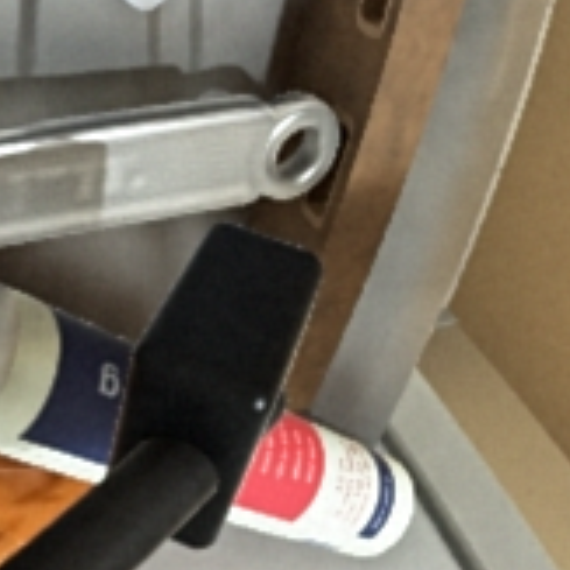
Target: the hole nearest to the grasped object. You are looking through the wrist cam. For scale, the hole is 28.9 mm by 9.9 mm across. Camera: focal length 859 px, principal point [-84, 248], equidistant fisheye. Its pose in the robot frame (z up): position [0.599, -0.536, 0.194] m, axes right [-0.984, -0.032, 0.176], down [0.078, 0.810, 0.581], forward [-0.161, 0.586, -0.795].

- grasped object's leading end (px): [330, 139]
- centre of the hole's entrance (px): [326, 167]
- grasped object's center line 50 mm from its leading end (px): [176, 163]
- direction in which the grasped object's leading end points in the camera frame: [0.97, -0.17, 0.19]
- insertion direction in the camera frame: [0.98, -0.06, 0.18]
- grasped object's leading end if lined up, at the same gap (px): [321, 167]
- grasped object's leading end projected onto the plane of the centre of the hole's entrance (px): [336, 139]
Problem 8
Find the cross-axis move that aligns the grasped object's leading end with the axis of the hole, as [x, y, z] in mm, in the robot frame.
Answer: [0.2, 8.9, -0.1]
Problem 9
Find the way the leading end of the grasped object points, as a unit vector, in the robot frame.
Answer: [-0.99, -0.06, -0.08]
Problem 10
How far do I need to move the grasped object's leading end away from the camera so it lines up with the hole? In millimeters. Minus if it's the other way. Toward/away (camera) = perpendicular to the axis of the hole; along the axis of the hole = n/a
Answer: 5
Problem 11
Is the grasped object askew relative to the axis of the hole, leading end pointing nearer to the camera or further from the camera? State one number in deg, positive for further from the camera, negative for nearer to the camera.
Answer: 2
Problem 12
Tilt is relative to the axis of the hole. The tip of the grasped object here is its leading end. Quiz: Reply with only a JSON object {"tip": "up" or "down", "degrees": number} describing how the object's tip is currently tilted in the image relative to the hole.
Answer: {"tip": "up", "degrees": 7}
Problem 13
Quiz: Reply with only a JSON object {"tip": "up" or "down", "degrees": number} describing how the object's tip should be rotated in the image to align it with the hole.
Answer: {"tip": "down", "degrees": 7}
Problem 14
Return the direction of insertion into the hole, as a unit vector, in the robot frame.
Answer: [-1.00, 0.03, 0.00]
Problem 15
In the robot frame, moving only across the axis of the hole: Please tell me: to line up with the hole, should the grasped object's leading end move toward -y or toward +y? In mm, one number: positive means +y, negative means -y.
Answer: 9
